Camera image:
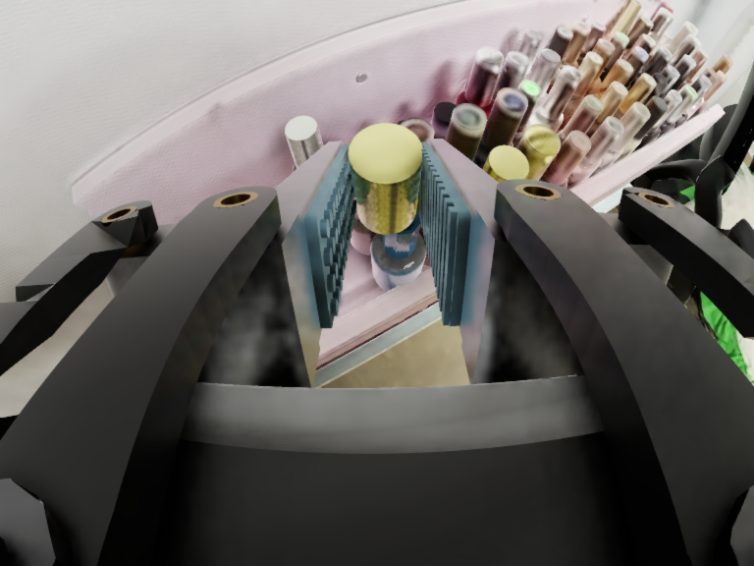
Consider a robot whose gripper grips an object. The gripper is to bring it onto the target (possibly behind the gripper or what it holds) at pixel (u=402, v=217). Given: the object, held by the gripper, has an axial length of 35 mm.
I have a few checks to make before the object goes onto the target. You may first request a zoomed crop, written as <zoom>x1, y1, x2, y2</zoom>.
<zoom>270, 90, 480, 300</zoom>
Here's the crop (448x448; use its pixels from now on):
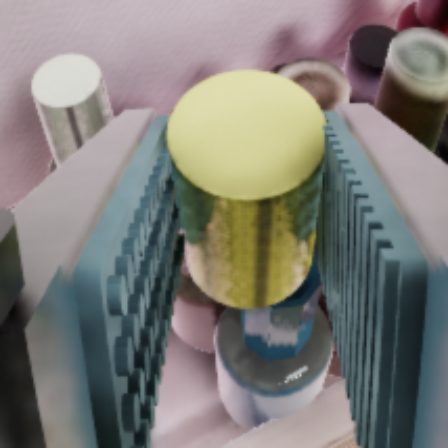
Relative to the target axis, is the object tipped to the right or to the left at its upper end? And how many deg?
1° left
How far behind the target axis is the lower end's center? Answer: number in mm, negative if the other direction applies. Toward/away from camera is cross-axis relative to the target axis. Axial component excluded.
-7.1
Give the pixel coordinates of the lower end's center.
(248, 251)
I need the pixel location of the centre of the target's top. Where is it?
(281, 271)
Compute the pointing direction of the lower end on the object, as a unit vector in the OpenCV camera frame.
[0.03, 0.25, 0.97]
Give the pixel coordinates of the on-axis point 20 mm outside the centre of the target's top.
(287, 222)
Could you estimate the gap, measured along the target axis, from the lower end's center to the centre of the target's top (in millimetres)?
22.2
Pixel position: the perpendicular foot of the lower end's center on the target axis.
(288, 216)
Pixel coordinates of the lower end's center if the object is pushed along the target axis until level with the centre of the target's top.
(247, 302)
